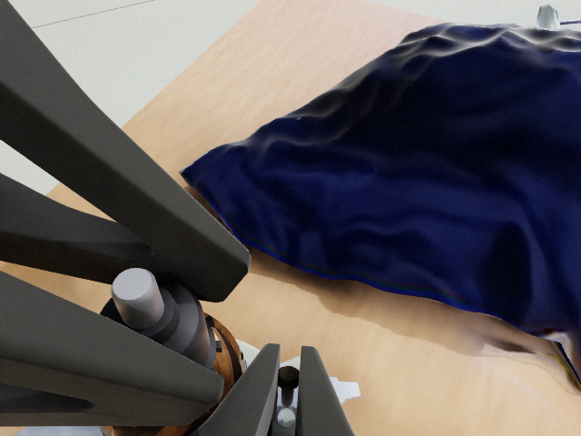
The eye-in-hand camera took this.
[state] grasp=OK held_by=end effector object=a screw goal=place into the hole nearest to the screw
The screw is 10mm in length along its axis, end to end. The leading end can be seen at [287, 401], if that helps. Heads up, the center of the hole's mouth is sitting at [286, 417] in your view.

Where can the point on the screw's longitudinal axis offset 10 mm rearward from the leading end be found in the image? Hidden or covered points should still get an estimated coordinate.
[288, 373]
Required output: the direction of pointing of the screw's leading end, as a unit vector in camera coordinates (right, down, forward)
[-0.04, 0.83, 0.56]
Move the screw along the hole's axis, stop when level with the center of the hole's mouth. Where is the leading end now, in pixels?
[286, 408]
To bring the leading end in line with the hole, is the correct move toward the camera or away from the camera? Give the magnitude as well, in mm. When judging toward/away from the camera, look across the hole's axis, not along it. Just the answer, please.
2 mm toward
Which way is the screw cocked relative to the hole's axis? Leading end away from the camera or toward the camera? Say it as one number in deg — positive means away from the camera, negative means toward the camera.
-16
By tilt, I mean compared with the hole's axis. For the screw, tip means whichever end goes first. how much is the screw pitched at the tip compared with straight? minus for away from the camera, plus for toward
+16°
